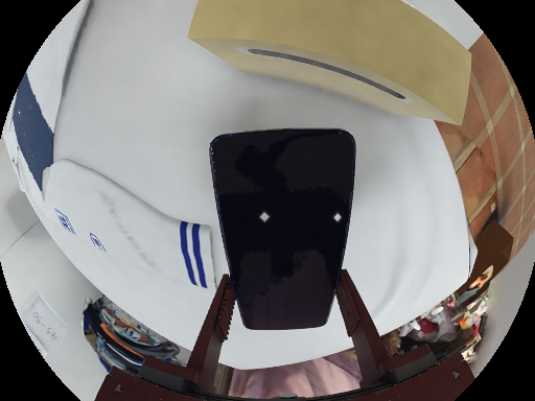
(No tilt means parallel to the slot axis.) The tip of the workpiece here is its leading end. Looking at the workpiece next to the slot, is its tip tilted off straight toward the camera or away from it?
Its tip is tilted off away from the camera.

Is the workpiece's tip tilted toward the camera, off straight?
No.

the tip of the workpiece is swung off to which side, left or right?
left

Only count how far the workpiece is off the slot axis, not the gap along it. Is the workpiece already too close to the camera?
No

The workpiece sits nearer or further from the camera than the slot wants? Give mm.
Further, 5.4 mm.

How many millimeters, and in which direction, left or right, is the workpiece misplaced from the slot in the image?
15.8 mm, left

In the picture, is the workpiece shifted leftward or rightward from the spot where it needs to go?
It's shifted leftward.
